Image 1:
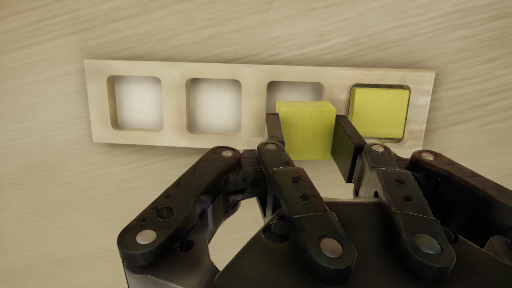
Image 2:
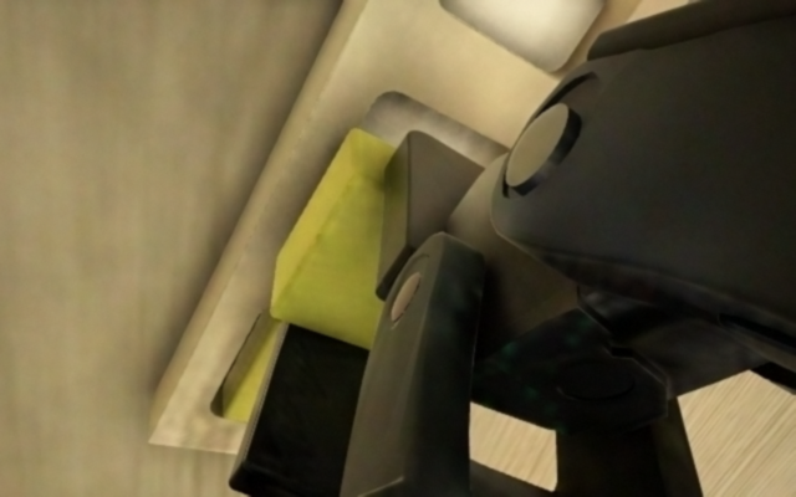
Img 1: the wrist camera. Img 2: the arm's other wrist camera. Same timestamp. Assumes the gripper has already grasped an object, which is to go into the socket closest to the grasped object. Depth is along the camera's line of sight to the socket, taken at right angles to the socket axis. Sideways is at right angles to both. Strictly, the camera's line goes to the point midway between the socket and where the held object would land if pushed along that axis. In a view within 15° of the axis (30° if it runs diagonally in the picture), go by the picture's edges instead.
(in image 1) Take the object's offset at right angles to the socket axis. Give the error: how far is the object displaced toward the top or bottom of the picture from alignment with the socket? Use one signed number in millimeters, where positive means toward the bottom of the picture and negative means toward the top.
+7.5 mm

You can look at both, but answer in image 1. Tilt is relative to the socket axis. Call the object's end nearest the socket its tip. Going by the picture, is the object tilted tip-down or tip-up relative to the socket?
tip-up

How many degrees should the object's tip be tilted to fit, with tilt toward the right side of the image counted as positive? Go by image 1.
7°

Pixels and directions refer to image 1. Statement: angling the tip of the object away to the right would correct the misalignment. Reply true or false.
true

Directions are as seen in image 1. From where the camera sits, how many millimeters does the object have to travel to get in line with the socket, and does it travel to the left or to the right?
3.7 mm, to the left

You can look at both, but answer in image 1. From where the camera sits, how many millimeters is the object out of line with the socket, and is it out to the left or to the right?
3.7 mm, to the right

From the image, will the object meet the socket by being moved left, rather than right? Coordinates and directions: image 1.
Yes
